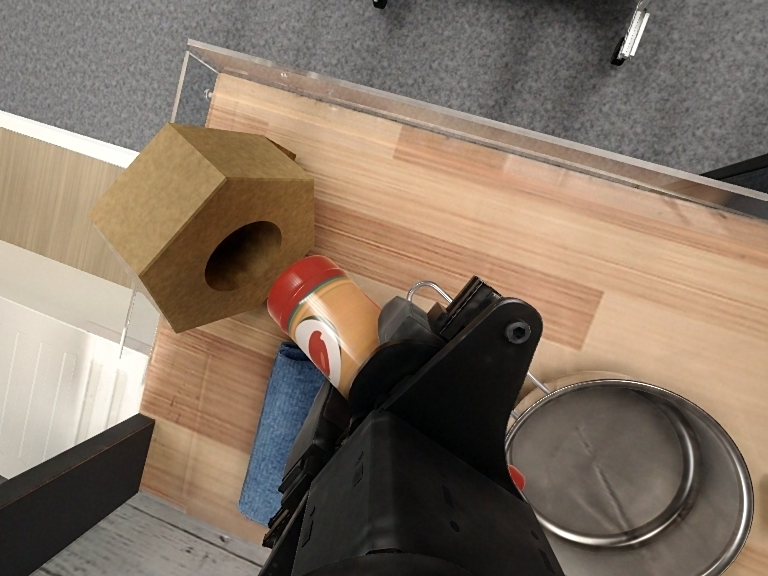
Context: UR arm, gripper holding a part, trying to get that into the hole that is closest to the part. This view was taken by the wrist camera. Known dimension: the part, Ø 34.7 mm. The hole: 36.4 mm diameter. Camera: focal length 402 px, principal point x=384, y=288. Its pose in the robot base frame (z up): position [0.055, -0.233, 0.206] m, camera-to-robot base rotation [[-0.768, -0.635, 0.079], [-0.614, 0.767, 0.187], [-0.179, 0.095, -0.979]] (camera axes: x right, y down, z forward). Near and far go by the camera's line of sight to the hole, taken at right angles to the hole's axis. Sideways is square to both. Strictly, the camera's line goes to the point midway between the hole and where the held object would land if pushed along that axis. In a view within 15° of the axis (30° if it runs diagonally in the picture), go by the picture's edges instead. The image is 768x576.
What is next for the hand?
Tilt the part's tail end 5° away from the camera, pivoting on its leading end. Move the part 7.4 mm down in the image and 9.2 mm towards the camera. Then push it straight in.
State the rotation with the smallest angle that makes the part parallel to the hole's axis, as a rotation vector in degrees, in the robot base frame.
[0, -5, -1]
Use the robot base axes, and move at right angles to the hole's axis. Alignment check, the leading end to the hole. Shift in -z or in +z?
+z
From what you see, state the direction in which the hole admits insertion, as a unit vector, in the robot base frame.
[0.98, 0.00, -0.22]
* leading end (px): x=298, y=283
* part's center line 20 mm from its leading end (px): x=328, y=314
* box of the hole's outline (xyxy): [204, 221, 281, 291]
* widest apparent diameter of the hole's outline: 91 px
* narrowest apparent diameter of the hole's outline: 51 px
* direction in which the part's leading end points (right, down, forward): [-0.69, -0.62, 0.38]
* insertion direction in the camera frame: [-0.71, -0.64, 0.29]
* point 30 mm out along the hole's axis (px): x=293, y=305
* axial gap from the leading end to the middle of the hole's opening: 20.4 mm
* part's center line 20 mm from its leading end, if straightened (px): x=329, y=315
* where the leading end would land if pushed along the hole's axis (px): x=267, y=254
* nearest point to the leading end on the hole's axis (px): x=277, y=289
